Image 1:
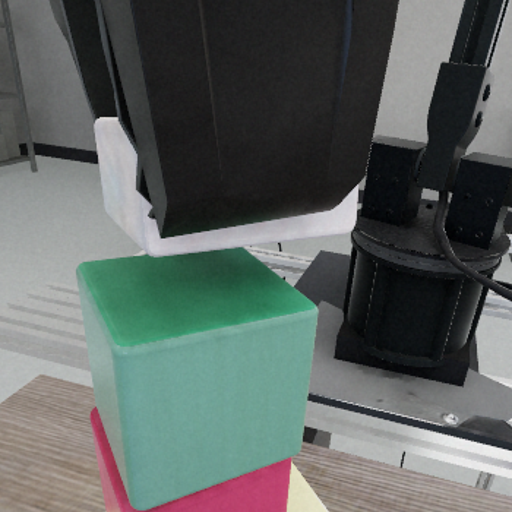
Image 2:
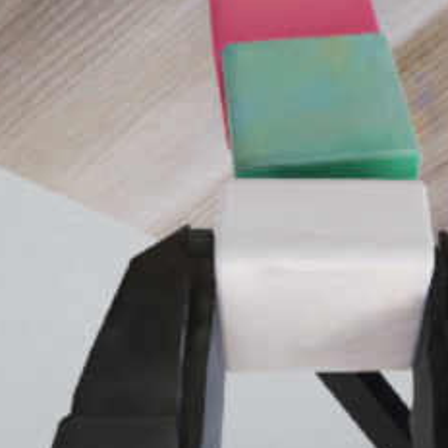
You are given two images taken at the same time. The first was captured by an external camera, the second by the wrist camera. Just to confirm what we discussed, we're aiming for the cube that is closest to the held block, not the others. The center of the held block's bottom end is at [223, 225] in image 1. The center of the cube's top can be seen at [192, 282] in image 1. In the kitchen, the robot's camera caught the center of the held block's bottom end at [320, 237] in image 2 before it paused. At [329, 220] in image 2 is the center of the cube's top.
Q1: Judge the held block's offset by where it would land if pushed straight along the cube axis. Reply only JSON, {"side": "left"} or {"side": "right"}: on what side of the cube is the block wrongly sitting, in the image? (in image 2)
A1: {"side": "left"}
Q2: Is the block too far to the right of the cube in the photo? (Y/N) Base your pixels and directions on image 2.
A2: N
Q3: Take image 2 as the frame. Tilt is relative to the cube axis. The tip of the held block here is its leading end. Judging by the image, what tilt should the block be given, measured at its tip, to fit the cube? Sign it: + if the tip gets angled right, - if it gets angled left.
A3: -6°
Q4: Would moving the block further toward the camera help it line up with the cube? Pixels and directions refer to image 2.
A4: No
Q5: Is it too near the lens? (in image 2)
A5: Yes
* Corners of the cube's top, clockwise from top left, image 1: [72, 260], [241, 241], [325, 307], [112, 350]
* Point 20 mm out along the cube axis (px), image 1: [188, 146]
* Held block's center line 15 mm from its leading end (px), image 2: [321, 322]
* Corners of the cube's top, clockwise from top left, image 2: [233, 169], [425, 152], [409, 263], [244, 281]
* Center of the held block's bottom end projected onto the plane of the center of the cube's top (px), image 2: [314, 198]
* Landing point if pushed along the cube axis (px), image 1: [223, 271]
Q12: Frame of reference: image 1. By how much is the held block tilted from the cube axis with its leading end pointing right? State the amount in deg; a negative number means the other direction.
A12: 2
